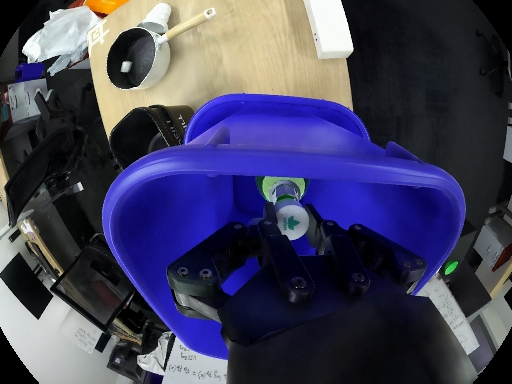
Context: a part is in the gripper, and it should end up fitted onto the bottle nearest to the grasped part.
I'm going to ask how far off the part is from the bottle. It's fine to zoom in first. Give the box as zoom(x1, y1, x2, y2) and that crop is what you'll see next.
zoom(230, 150, 330, 250)
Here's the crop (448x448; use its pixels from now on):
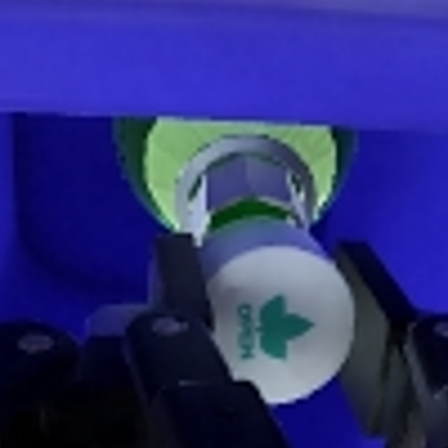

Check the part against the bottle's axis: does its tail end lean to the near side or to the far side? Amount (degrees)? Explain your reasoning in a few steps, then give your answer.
If it were straight, the part would be seen about 34° from end-on
It's seen about 20° from end-on
Its tail end leans 34 - 20 = 14° to the near side, so its leading end points to the far side
Final answer: near side, 14°

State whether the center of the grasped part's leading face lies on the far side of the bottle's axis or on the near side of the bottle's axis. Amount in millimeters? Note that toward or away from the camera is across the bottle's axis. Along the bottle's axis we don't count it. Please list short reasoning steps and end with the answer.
Leading end at (256, 291), bottle at (251, 245)
Gap along the axis ≈ 13.6 mm
Pushed straight on, it lands at (252, 254)
Its miss has a component of 9.4 px to the far side
Scale that way ≈ 4.14 px/mm
Offset = 9.4 / 4.14 = 2.3 mm
Final answer: far side, 2.3 mm

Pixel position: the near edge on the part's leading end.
(245, 217)

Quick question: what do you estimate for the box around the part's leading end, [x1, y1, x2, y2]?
[181, 216, 331, 361]

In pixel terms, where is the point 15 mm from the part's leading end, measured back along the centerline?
(269, 317)

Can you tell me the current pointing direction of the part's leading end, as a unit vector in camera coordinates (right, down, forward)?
[0.00, -0.20, 0.98]
